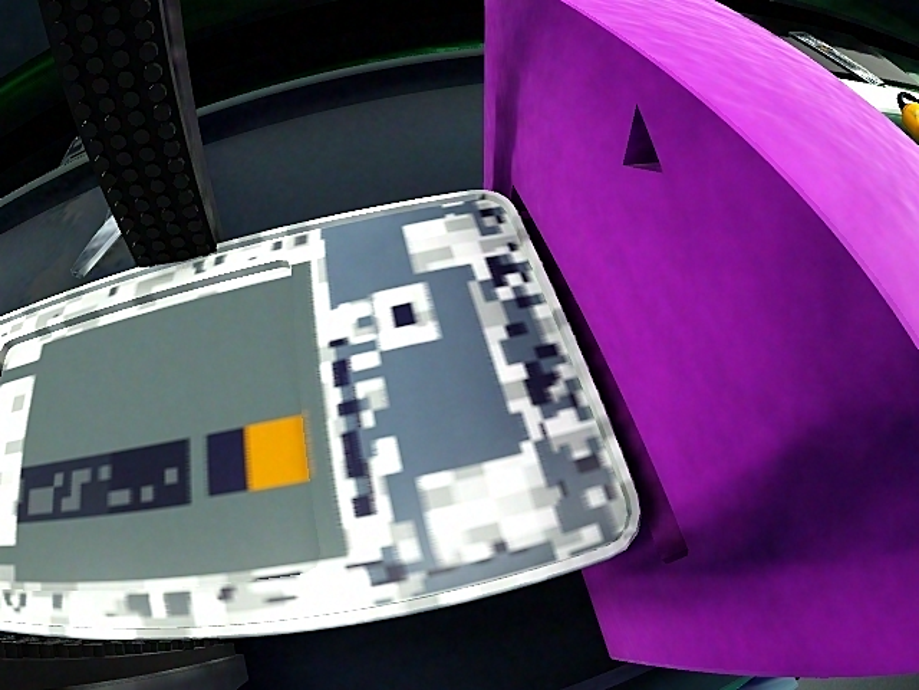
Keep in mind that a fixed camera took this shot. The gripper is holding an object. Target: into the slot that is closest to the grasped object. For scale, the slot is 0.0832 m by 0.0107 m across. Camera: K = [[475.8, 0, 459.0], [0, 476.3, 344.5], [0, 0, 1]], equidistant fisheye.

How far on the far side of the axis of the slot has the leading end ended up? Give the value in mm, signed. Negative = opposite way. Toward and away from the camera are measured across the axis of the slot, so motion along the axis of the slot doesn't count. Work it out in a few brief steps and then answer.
Leading end at (568, 335), slot at (583, 343)
Gap along the axis ≈ 2.0 mm
Pushed straight in, it lands at (578, 333)
Its miss has a component of 2.1 px away from the camera
Scale that way ≈ 1.95 px/mm
Offset = 2.1 / 1.95 = 1.1 mm
=> 1.1
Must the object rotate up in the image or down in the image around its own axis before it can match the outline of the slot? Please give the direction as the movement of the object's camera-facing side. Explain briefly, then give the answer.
Across its leading end, its midline runs from (509, 205) to (641, 523)
Matched to the slot, that would run from (509, 211) to (645, 520)
So it's rolled about 3° down in the image
=> up
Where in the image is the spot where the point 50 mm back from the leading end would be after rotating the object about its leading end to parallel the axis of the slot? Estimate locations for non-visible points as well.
(298, 398)
